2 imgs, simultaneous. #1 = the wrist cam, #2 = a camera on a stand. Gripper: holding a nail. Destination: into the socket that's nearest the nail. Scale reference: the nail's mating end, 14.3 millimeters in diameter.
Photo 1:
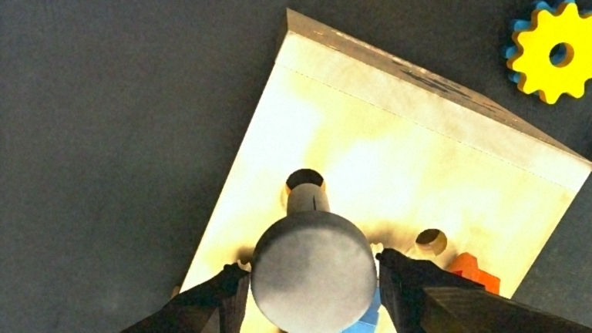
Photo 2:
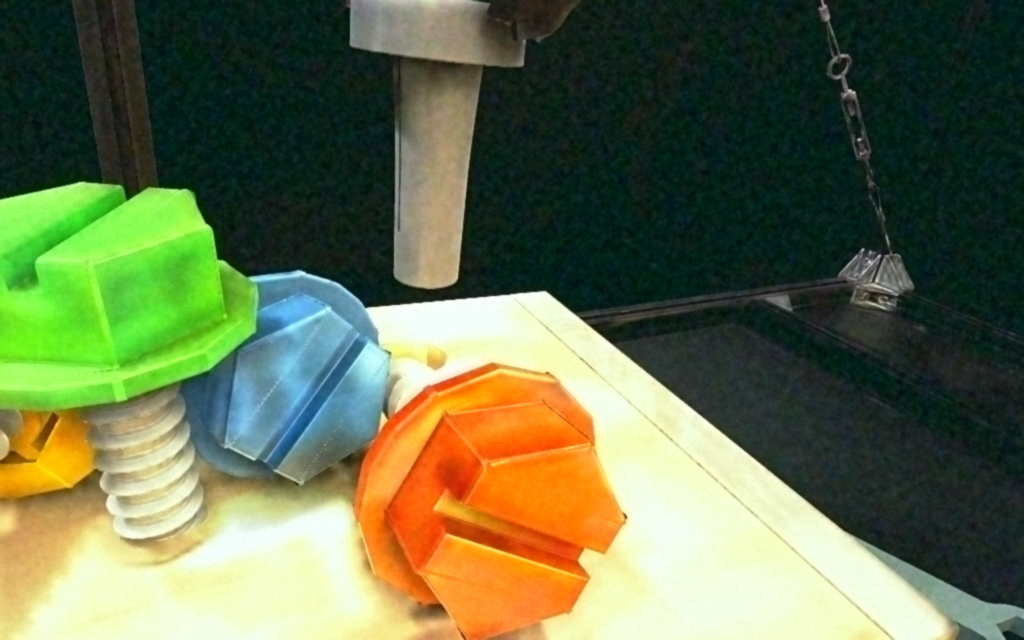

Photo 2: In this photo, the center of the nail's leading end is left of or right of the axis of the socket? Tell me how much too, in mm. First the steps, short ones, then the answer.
Leading end at (425, 277), socket at (413, 356)
Gap along the axis ≈ 19.4 mm
Pushed straight in, it lands at (421, 353)
Its miss has a component of 7.7 px right
Scale that way ≈ 4.34 px/mm
Offset = 7.7 / 4.34 = 1.8 mm
So: right, 1.8 mm
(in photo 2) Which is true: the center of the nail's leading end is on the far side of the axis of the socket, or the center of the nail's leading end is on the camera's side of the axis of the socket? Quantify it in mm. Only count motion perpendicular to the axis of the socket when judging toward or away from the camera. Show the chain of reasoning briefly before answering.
Photo 2: leading end at (425, 277), socket at (413, 356)
Photo 1: leading end at (307, 201), socket at (305, 187)
Let g be the gap along the axis, d the offset away from photo 2's camera, and s the offset to the right in photo 2
s ≈ 1.8 mm
In photo 2 it looks 17.7 mm out along the axis: 0.87 g + 0.49 d = 17.7
In photo 1 it looks 4.9 mm out along the axis: 0.36 g - 0.7 d - 0.62 s = 4.9
Solving: g = 19.5 mm, d = 1.4 mm
So: far side, 1.4 mm
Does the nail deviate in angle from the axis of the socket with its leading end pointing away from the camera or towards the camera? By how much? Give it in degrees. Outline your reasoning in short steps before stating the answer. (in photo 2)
If it were straight, the nail would be seen about 68° from end-on
It's seen about 69° from end-on
Its rear end leans 69 - 68 = 1° away from the camera, so its leading end points towards the camera
So: towards, 1 deg
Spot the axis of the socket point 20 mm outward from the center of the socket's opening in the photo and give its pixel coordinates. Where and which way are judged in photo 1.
(307, 208)
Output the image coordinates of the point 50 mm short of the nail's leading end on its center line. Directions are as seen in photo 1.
(313, 275)
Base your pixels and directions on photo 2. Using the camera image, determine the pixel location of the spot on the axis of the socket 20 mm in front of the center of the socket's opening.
(417, 276)
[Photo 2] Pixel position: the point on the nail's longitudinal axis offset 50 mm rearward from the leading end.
(439, 29)
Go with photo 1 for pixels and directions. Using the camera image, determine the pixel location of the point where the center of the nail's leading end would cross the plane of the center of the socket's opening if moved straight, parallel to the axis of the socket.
(305, 182)
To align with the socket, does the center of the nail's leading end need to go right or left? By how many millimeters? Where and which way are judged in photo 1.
left, 0.3 mm
